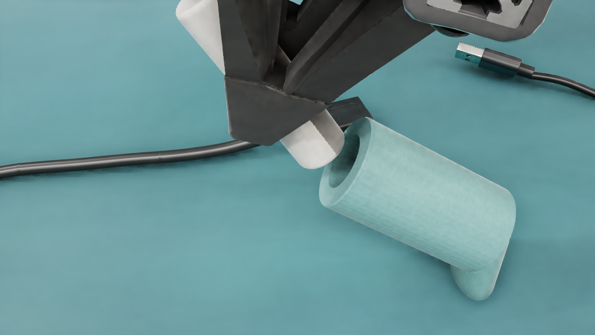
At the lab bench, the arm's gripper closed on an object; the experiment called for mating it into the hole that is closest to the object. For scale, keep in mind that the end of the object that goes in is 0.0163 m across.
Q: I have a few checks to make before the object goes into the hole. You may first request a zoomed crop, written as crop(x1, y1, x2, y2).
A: crop(270, 100, 380, 210)
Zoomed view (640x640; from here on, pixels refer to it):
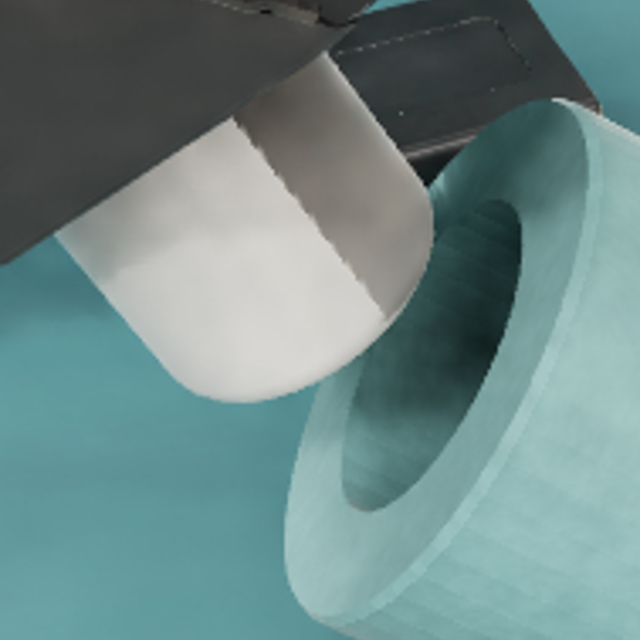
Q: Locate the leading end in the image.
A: (312, 298)
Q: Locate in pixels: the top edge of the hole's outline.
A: (505, 198)
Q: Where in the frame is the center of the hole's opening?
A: (429, 355)
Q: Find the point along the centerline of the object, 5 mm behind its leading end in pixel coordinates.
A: (260, 232)
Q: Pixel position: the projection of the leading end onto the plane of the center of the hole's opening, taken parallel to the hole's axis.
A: (426, 354)
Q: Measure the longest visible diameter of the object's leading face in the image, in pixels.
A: 310 px
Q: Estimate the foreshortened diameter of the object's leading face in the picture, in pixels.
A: 169 px
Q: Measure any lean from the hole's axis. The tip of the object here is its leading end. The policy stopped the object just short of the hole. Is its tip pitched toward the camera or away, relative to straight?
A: Its tip is pitched away from the camera.
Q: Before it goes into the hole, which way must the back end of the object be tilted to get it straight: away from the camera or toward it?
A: The back end must be tilted 18° away from the camera.
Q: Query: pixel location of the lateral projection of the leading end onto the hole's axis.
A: (314, 299)
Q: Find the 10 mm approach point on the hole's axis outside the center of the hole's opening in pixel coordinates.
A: (261, 273)
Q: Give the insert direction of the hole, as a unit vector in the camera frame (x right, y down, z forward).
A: [0.87, 0.41, 0.27]
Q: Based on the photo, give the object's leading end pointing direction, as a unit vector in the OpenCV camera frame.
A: [0.54, 0.65, 0.54]
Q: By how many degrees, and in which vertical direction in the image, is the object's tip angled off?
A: 22° down
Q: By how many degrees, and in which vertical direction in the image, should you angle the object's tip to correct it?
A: 22° up
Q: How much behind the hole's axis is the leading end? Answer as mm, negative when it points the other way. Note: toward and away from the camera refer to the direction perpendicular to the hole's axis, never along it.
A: 0.5
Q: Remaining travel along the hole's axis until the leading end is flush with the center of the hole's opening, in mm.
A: 6.9 mm
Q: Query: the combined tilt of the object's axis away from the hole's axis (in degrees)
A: 28°
